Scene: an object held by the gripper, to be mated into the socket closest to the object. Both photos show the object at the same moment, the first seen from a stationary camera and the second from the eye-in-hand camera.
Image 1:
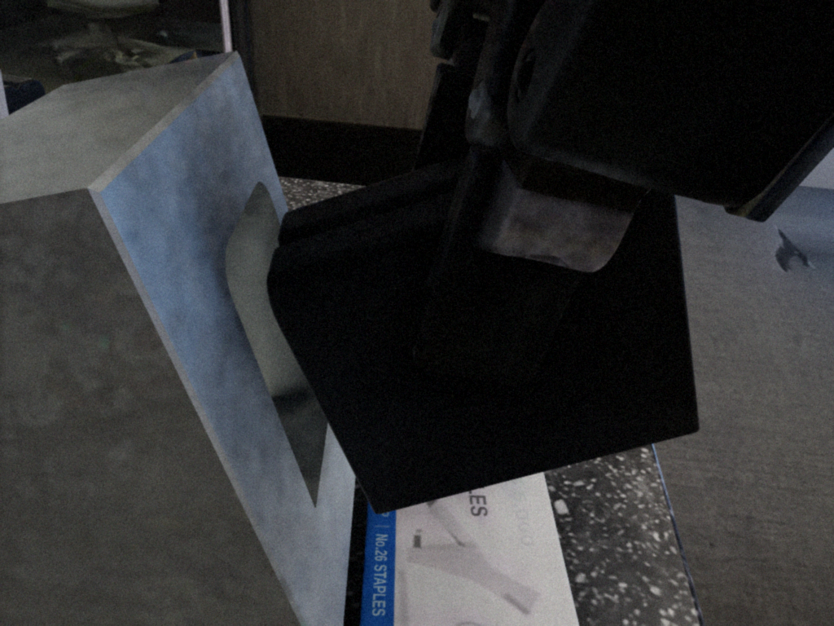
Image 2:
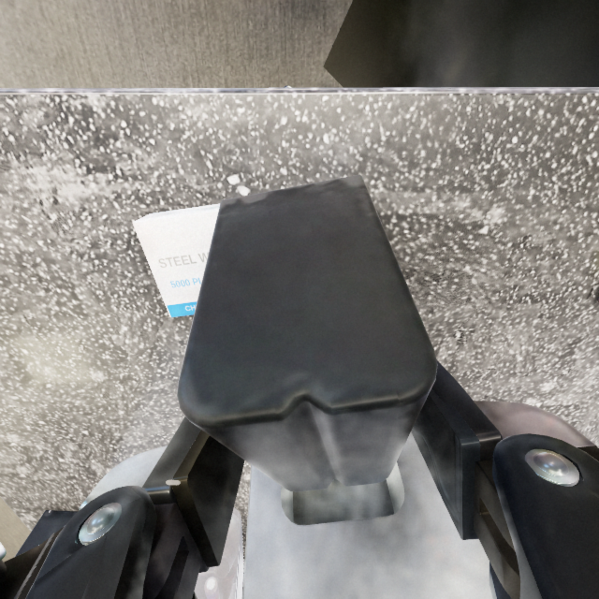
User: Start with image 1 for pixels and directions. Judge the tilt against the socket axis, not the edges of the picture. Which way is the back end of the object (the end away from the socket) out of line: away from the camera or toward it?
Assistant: Toward it
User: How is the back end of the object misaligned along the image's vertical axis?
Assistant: Tilted up
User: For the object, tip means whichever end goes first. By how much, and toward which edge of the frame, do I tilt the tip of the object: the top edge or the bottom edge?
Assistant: 7° toward the top edge
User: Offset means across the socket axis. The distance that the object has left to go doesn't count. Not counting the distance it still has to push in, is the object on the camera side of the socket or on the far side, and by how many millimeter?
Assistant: On the far side, 5.0 mm.
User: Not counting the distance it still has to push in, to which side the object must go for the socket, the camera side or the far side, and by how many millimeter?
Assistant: To the camera side, 5.0 mm.
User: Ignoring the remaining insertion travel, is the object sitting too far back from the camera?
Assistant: Yes.
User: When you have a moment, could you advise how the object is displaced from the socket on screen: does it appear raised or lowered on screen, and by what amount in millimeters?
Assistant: Lowered, 5.4 mm
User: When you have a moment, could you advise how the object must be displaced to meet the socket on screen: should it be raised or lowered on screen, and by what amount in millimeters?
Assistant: Raised, 5.4 mm
